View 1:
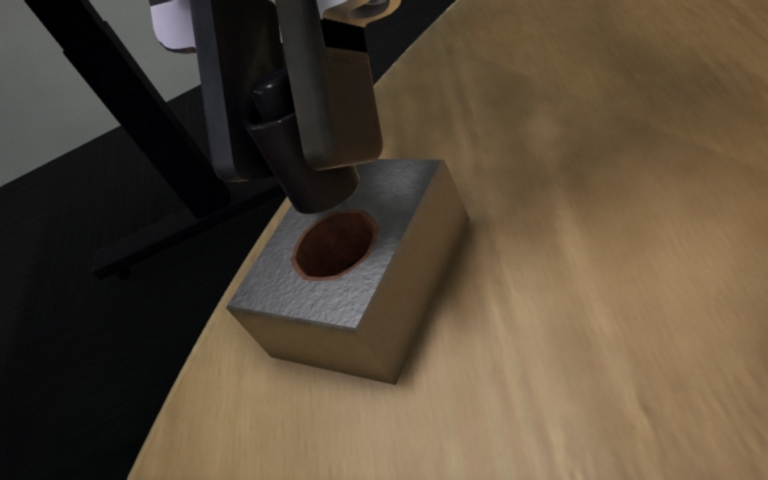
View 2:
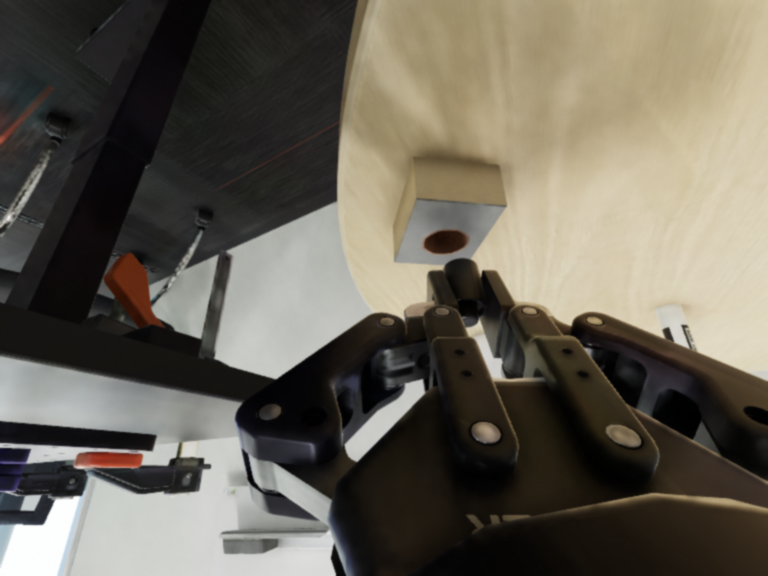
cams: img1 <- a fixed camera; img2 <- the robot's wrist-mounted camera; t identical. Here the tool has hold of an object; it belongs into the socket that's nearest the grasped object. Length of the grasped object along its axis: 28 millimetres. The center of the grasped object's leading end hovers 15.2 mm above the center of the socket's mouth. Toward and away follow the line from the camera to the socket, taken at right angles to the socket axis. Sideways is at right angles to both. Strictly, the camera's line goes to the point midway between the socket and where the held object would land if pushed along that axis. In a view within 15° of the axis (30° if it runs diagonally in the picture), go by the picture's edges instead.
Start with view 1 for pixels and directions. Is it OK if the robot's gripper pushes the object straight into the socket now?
No. Tilt the object's tail end 5° to the left and 10° toward the viewer, pivoting on its leading end. Move the object 5 mm to the left and 2 mm away from the viewer. Then slide it straight in.
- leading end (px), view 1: (327, 193)
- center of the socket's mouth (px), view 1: (334, 243)
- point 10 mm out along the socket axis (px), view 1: (315, 215)
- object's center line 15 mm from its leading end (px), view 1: (298, 135)
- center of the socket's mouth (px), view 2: (445, 242)
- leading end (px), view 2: (460, 269)
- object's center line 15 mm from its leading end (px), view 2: (463, 296)
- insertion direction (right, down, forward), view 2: [-0.02, -0.90, 0.44]
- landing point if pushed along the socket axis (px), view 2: (456, 240)
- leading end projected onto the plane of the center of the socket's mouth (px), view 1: (354, 238)
